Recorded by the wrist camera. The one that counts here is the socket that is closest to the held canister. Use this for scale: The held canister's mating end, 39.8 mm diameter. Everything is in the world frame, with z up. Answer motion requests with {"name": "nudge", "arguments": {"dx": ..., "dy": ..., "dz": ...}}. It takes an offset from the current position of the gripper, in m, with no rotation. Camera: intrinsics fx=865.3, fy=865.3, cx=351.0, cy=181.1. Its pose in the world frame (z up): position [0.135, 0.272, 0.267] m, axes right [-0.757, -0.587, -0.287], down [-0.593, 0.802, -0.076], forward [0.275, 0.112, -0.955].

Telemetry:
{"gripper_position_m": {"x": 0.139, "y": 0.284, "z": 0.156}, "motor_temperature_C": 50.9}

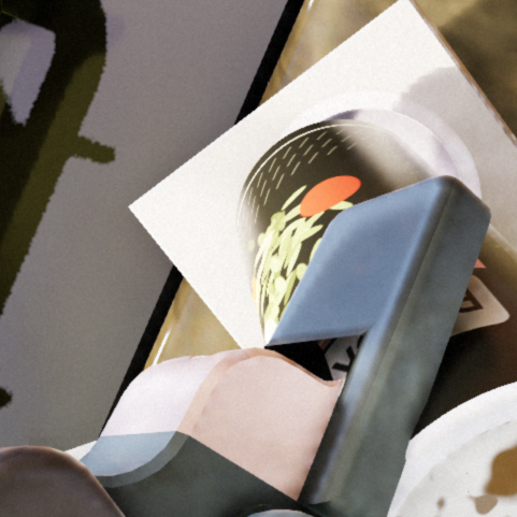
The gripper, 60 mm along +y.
{"name": "nudge", "arguments": {"dx": 0.000, "dy": 0.060, "dz": 0.000}}
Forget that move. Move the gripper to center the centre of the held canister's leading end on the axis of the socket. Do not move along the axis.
{"name": "nudge", "arguments": {"dx": -0.005, "dy": -0.002, "dz": -0.001}}
